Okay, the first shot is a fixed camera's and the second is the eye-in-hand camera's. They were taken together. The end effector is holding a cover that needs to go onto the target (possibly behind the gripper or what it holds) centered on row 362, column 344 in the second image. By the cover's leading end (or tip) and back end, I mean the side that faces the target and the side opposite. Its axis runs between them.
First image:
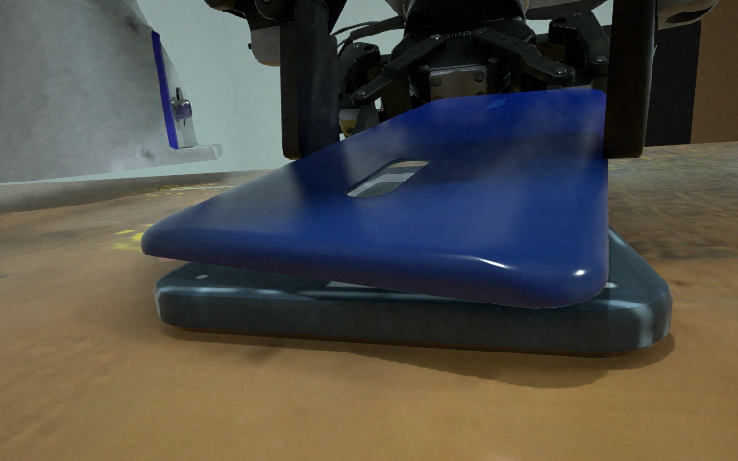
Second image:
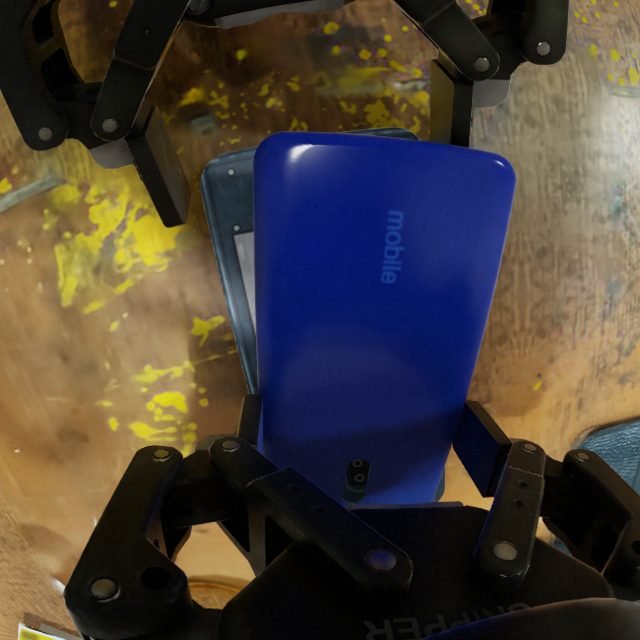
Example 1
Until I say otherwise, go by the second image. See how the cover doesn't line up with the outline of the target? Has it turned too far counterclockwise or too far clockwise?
clockwise
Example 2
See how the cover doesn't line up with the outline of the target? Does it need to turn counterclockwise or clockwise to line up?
counterclockwise
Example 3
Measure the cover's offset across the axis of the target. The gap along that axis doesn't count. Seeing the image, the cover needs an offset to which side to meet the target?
The left
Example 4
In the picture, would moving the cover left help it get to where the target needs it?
Yes
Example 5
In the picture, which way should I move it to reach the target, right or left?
left
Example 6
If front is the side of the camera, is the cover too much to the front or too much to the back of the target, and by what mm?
Too much to the back, 3.0 mm.
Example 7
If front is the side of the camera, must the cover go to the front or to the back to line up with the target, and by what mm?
To the front, 3.0 mm.
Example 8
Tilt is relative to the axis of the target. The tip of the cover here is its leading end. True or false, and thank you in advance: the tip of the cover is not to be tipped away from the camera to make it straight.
False
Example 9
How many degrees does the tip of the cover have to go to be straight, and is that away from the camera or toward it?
8°, away from the camera
